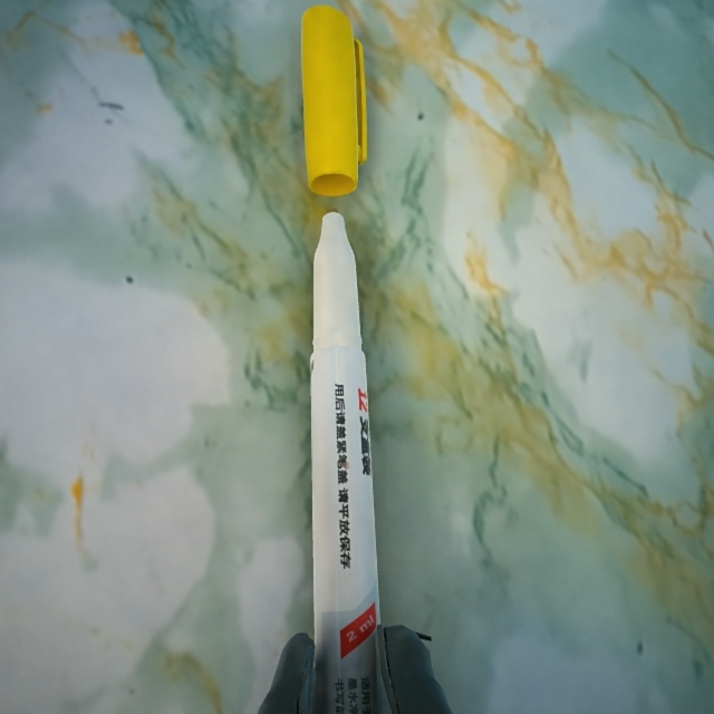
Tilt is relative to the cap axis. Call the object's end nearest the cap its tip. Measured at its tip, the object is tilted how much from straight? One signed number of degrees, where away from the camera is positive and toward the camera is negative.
+8.0°

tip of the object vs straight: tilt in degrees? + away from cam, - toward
+8.0°

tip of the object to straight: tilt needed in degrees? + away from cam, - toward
-8.0°

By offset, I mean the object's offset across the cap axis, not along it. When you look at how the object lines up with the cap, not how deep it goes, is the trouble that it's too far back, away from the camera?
No
